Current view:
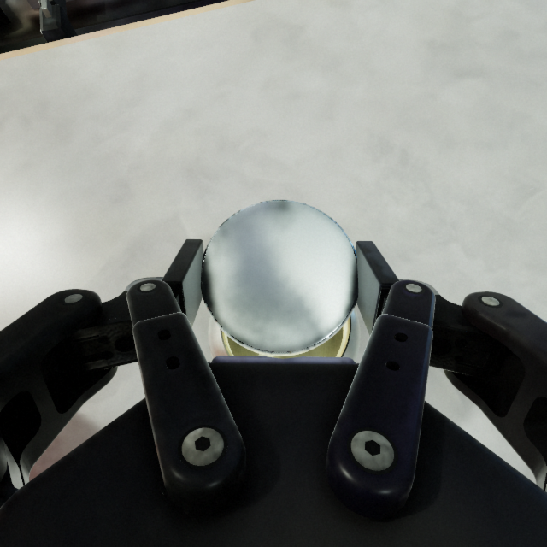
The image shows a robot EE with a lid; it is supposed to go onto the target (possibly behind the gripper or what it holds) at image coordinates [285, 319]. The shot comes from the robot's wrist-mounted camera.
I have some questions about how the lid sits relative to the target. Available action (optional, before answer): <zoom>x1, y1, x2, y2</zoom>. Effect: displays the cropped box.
<zoom>140, 180, 440, 480</zoom>
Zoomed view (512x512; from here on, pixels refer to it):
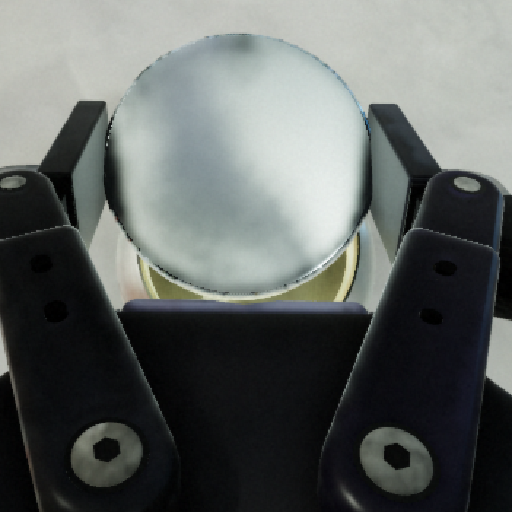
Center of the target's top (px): [247, 237]
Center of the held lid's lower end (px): [238, 169]
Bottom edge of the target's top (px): [249, 357]
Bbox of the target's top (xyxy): [135, 132, 360, 356]
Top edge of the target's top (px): [246, 131]
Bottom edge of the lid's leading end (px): [238, 300]
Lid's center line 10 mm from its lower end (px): [238, 160]
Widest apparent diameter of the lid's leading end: 254 px
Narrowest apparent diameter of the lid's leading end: 246 px
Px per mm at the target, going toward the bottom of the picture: 3.8
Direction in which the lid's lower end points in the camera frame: [0.00, 0.25, 0.97]
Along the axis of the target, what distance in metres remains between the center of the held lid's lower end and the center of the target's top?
Unclear from nearly end-on: roughly 0.0080 to 0.0250 m. A look from the side would help.
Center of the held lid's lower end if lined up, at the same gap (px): [249, 228]
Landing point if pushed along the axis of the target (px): [237, 182]
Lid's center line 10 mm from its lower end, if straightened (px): [238, 156]
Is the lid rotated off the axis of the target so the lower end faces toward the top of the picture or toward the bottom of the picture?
Up
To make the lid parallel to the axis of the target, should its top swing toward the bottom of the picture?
No
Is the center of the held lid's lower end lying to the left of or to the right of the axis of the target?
Left
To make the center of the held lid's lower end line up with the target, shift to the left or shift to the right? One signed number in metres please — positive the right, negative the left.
0.0026
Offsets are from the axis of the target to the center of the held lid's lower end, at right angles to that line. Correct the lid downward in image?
Yes
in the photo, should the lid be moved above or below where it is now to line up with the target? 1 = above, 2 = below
2
